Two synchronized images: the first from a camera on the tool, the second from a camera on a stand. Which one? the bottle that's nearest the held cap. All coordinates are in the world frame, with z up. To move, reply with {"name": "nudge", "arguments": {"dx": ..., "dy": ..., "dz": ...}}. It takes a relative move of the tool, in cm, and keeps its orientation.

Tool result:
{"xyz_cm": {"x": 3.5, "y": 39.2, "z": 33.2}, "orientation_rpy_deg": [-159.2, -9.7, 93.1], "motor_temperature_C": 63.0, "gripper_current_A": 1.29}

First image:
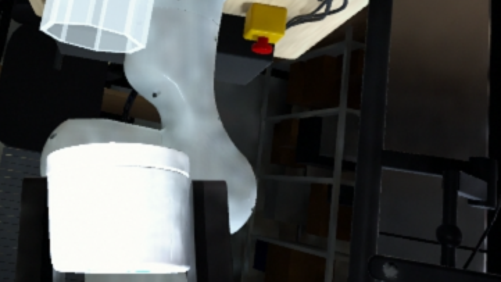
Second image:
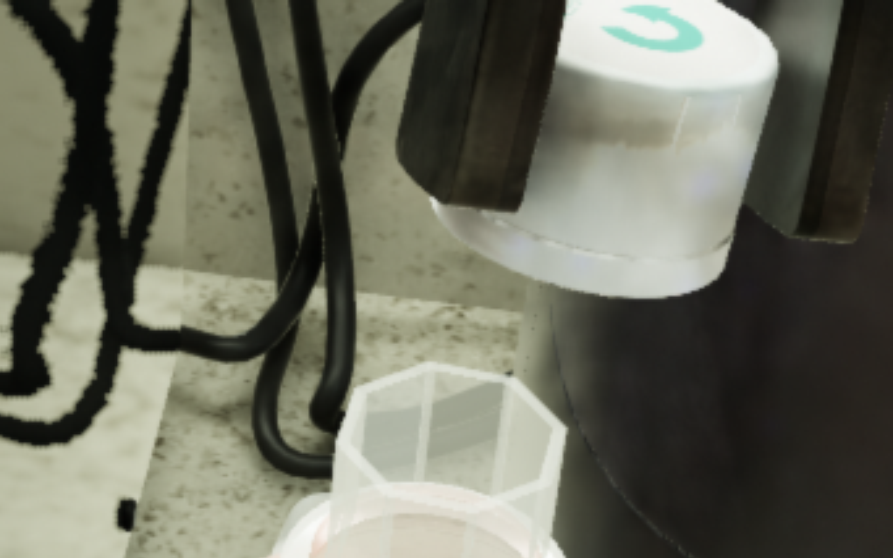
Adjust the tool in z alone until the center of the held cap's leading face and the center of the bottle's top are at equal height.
{"name": "nudge", "arguments": {"dx": 0.0, "dy": 0.0, "dz": -2.6}}

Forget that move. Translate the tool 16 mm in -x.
{"name": "nudge", "arguments": {"dx": -1.6, "dy": 0.0, "dz": 0.0}}
